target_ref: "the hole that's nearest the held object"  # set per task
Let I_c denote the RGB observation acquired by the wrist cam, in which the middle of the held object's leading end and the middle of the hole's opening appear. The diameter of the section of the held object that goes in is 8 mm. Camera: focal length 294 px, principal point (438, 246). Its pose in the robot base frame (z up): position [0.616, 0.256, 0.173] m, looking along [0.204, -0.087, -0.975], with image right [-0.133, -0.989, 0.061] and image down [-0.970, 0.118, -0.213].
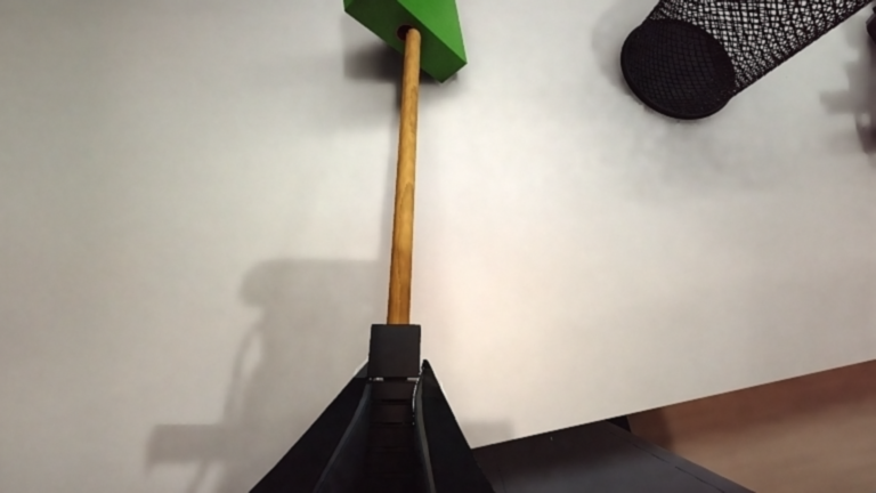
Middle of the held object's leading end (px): (413, 35)
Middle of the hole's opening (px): (405, 33)
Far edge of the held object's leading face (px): (414, 42)
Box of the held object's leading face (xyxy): [405, 27, 420, 42]
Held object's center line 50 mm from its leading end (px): (409, 103)
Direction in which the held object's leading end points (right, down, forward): [0.00, -0.93, 0.37]
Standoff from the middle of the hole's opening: 1.5 mm
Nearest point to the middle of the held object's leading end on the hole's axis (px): (406, 35)
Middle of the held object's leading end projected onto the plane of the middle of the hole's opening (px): (412, 32)
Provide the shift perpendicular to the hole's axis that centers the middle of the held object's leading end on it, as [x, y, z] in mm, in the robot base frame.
[0.0, 3.9, 0.2]
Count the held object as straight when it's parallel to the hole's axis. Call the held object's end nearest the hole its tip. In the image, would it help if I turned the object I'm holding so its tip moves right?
No
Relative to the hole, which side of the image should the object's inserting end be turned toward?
Left
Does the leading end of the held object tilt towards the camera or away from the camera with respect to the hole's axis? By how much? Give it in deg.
Away, 10.5 degrees
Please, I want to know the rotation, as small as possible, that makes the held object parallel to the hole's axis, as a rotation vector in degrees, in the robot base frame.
[0, -10, 9]
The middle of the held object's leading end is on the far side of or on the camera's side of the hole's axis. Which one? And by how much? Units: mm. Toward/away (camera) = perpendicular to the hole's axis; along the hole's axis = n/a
Far side, 0.5 mm
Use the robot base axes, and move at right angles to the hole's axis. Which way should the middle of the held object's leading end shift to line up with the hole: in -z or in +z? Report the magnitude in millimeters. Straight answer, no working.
+z, 0.2 mm
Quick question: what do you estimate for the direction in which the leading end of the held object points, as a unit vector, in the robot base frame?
[0.98, -0.14, -0.17]
